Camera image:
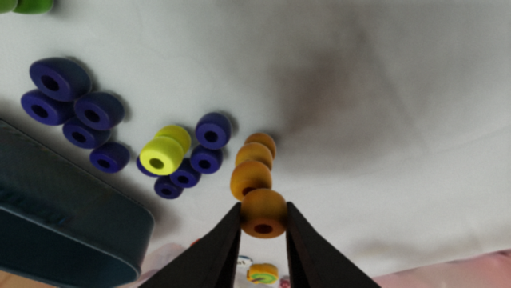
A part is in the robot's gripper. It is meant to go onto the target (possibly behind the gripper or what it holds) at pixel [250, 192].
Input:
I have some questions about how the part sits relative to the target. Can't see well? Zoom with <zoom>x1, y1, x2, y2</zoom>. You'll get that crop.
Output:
<zoom>210, 160, 330, 280</zoom>
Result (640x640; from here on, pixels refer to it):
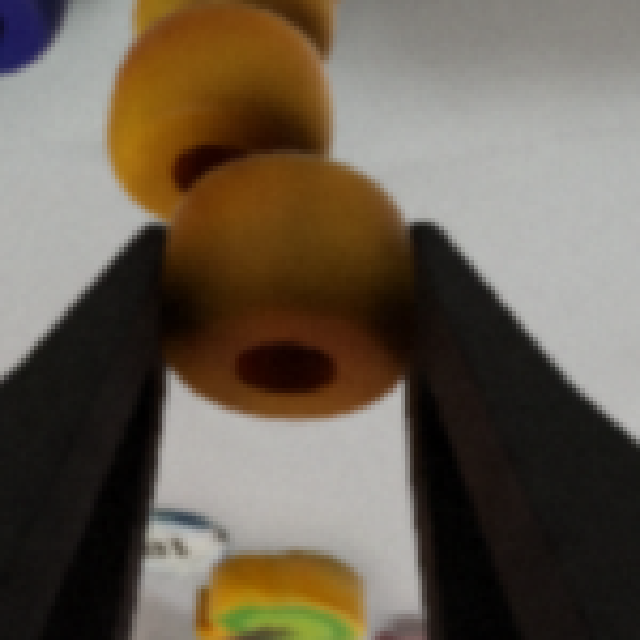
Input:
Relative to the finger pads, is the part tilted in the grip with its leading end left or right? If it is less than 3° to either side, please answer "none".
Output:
none
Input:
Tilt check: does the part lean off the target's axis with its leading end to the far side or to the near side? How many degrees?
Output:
3.2° to the near side
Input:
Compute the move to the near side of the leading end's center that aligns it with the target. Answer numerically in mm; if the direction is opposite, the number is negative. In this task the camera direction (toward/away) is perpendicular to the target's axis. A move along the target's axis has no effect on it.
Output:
1
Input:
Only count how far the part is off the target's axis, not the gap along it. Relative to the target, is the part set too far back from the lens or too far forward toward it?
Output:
Too far back from the lens, 1 mm.
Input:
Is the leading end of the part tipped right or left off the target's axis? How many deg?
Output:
0.3° right
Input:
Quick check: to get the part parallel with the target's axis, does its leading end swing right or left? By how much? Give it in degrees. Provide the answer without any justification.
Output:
0.3° left
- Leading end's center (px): (289, 213)
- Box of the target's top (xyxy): [112, 102, 319, 240]
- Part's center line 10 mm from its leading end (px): (287, 292)
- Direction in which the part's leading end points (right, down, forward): [0.06, -0.62, 0.79]
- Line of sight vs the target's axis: 50.6°
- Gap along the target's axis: 4 mm
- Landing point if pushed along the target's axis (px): (289, 188)
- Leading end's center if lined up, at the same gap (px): (213, 200)
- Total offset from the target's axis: 9 mm
